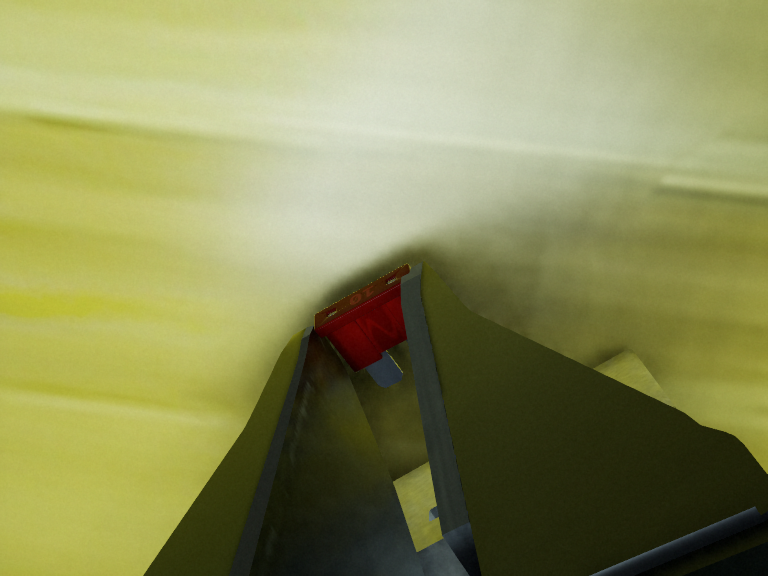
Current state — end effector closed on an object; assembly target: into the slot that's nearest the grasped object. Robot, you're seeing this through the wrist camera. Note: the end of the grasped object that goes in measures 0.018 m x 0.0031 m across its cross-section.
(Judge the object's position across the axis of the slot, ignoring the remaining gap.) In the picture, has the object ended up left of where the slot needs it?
No

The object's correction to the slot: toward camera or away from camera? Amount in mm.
Toward camera, 5.2 mm.

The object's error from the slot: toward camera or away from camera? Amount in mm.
Away from camera, 5.2 mm.

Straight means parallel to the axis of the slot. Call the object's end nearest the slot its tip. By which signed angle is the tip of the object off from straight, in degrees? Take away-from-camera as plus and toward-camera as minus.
+18°

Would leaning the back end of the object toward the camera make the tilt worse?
Yes

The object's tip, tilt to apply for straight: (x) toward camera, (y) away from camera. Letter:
x
